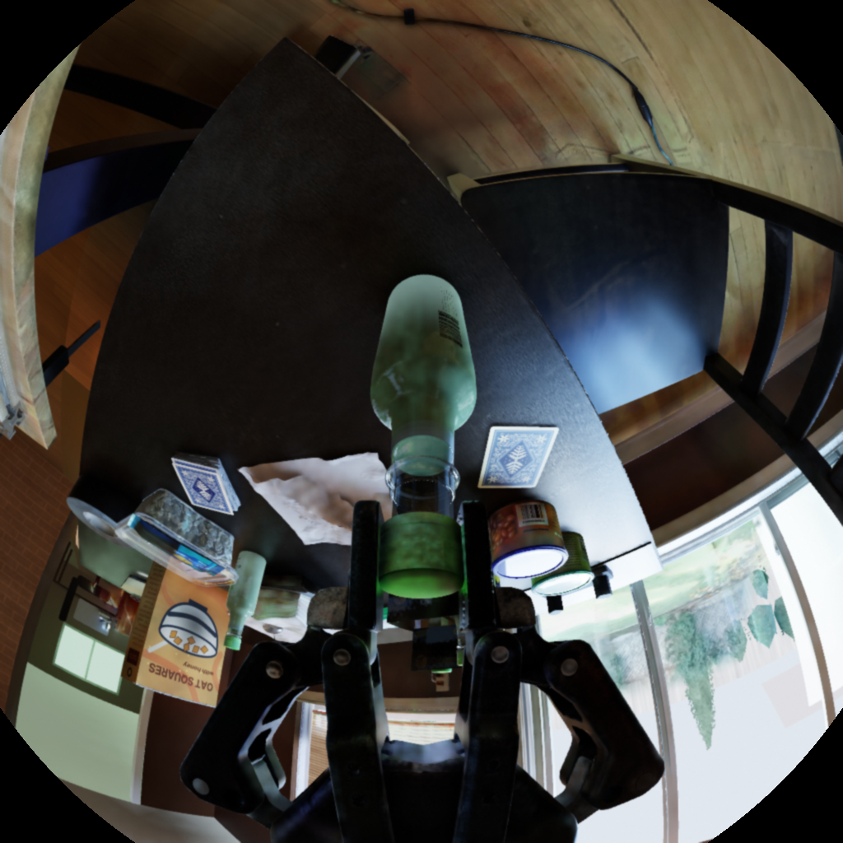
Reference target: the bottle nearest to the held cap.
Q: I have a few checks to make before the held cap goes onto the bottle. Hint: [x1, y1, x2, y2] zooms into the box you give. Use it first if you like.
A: [360, 470, 480, 590]
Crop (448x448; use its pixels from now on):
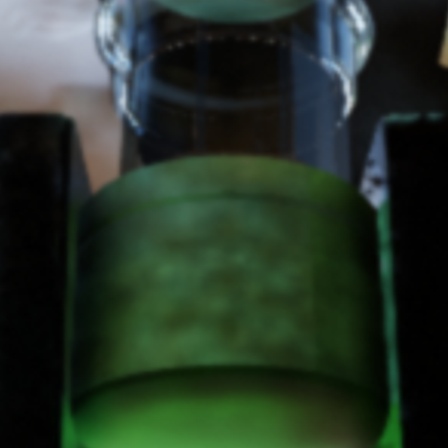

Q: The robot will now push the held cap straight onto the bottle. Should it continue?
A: Yes. It's lined up and straight, so slide it straight on.
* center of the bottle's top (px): (230, 211)
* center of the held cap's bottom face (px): (228, 234)
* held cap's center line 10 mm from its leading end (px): (228, 342)
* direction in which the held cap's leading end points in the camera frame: [0.00, -0.68, 0.73]
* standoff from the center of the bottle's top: 2.2 mm
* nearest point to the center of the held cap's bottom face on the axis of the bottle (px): (230, 234)
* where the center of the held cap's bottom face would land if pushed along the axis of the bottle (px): (228, 211)
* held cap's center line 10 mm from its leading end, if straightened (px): (226, 342)
